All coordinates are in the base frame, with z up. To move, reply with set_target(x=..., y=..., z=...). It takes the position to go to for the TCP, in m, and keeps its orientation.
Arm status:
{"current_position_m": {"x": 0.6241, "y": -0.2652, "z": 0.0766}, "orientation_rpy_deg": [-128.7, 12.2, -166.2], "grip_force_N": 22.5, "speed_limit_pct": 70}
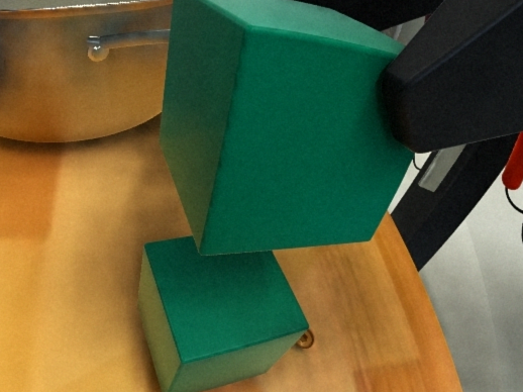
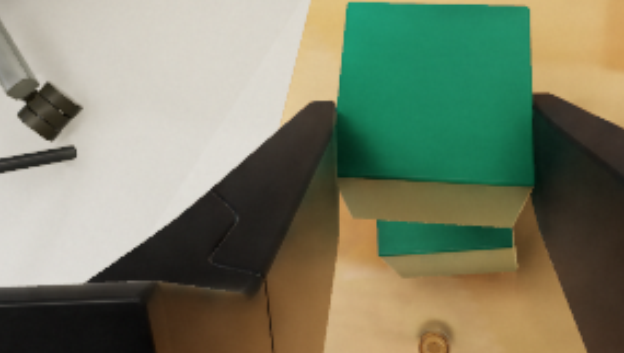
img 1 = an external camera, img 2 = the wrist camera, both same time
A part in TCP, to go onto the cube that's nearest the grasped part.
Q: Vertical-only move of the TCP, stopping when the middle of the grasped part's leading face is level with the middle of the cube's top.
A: set_target(x=0.6241, y=-0.2652, z=0.0503)
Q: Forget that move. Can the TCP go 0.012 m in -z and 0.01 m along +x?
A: set_target(x=0.6341, y=-0.2652, z=0.0646)
